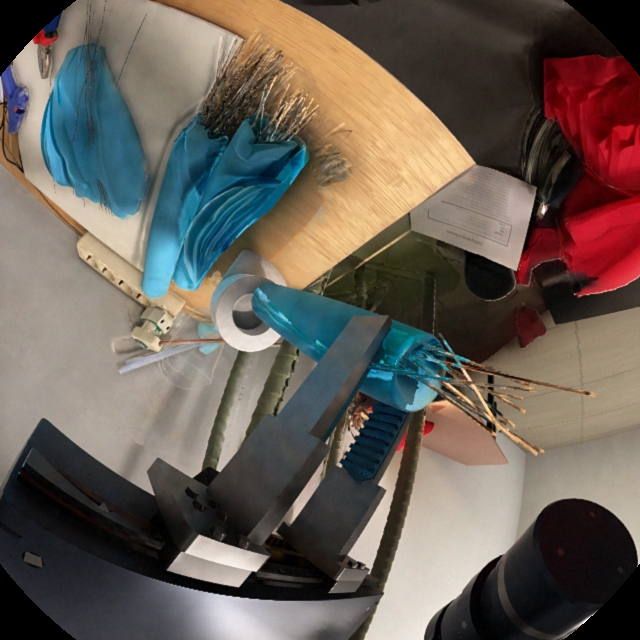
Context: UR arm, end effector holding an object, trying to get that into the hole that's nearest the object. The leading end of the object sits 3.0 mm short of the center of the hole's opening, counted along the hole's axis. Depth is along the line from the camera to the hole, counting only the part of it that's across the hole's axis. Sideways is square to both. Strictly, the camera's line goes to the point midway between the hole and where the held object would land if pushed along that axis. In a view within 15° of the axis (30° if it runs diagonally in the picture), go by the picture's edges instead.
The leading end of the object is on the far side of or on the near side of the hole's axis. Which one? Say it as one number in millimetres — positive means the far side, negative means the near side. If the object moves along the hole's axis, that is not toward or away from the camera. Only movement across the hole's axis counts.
7.6
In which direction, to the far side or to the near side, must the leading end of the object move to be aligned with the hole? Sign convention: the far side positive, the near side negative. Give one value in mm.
-7.6
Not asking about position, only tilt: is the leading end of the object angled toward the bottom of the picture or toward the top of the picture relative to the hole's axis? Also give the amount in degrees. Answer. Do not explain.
1° up
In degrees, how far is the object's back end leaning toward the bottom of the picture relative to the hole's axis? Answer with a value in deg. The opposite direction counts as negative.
1
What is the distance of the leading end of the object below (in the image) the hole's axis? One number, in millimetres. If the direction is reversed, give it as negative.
-17.2
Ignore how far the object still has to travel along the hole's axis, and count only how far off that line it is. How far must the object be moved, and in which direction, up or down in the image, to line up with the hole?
17.2 mm down
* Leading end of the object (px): (270, 302)
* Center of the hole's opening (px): (253, 314)
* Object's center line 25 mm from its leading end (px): (279, 307)
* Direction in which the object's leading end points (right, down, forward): [-0.46, -0.21, 0.86]
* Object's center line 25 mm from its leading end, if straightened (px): (279, 306)
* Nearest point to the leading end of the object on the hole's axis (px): (254, 315)
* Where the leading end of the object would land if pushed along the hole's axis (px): (269, 302)
